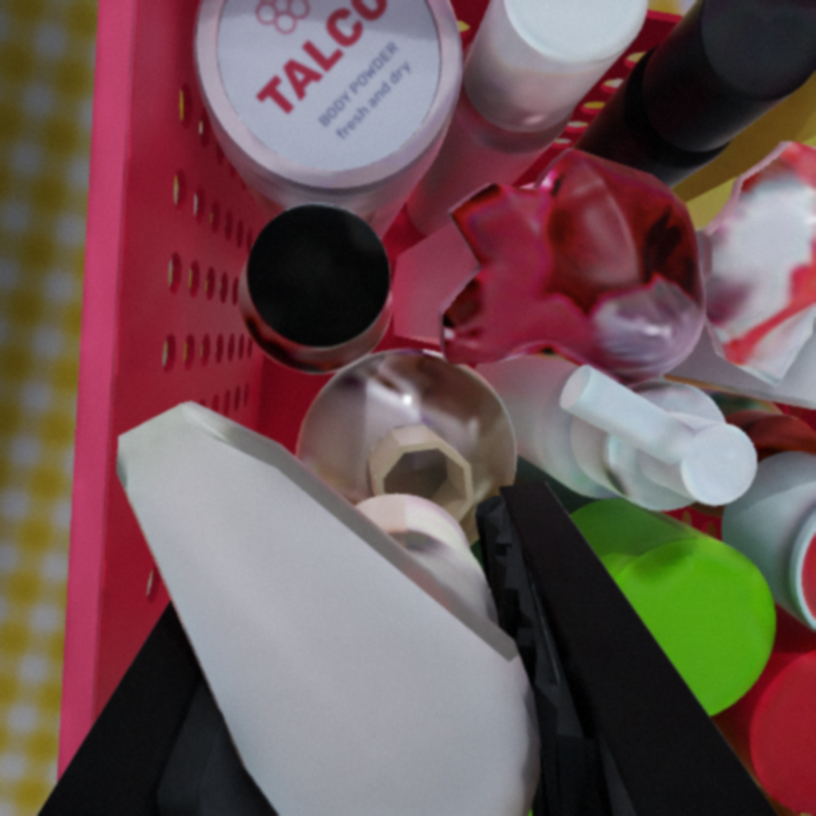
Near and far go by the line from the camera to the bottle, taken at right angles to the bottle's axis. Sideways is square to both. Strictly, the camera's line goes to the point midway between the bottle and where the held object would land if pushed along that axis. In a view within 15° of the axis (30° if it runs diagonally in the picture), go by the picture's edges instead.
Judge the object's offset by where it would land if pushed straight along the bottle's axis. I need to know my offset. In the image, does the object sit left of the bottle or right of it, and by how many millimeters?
Left of it, 10 mm
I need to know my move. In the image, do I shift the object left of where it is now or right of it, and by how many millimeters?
Right of it, 10 mm
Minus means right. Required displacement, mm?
-10 mm
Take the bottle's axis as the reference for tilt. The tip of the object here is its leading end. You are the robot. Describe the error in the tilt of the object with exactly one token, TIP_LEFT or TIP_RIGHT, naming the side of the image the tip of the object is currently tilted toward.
TIP_RIGHT
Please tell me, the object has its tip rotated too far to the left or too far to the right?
Too far to the right.
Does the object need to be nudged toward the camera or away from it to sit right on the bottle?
Toward it
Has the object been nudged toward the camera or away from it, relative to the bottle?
Away from it
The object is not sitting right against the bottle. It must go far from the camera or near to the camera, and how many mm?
Near to the camera, by 2 mm.
